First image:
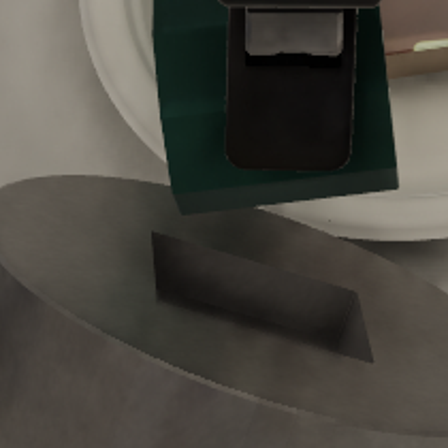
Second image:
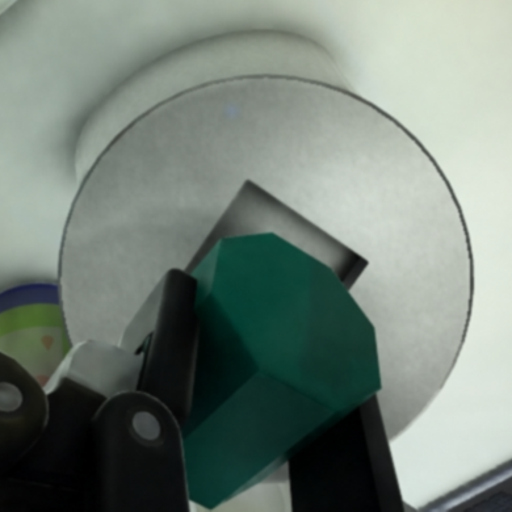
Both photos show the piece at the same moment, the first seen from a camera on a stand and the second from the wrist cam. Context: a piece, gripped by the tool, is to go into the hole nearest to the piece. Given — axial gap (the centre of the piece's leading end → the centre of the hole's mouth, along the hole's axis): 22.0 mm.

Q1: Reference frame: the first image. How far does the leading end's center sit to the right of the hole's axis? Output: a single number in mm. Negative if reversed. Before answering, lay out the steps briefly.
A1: Leading end at [288, 181], hole at [260, 295]
Gap along the axis ≈ 22.0 mm
Pushed straight in, it lands at [250, 287]
Its miss has a component of 12.0 px to the left
Scale that way ≈ 5.34 px/mm
Offset = 12.0 / 5.34 = 2.2 mm
Answer: -2.2
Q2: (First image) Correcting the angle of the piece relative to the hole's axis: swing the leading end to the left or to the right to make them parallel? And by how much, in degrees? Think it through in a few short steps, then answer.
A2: Leading end at [288, 181]
10 mm back along its center line: [282, 134]
If it were straight, that would be at [306, 131]
The difference has a component of 21.6 px to the left
At about 5.44 px/mm, that's 21.6 / 5.44 = 4.0 mm
Its tail end leans asin(4.0 / 10) = 24° that way, so its leading end points to the right
Answer: Left, 24 degrees
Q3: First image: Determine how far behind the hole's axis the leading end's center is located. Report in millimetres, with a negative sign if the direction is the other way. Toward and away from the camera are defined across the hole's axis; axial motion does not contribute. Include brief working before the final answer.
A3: The first image: leading end at [288, 181], hole at [260, 295]
The second image: leading end at [249, 304], hole at [263, 284]
Let g be the gap along the axis, d the offset away from the first image's camera, and s the offset to the right in the first image
s ≈ -2.2 mm
In the first image it looks 21.8 mm out along the axis: 0.95 g + 0.31 d = 21.8
In the second image it looks 4.1 mm out along the axis: 0.22 g - 0.74 d - 0.63 s = 4.1
Solving: g = 22.0 mm, d = 2.9 mm
Answer: 2.9
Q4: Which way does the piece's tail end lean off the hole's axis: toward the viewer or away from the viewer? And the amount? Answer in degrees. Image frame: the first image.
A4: Toward, 17 degrees
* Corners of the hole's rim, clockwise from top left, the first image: [151, 230], [357, 291], [374, 364], [156, 300]
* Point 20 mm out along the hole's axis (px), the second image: [264, 303]
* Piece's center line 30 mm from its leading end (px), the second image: [236, 411]
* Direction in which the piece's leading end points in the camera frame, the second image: [0.11, -0.55, 0.83]
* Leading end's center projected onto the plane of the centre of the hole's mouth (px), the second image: [249, 283]
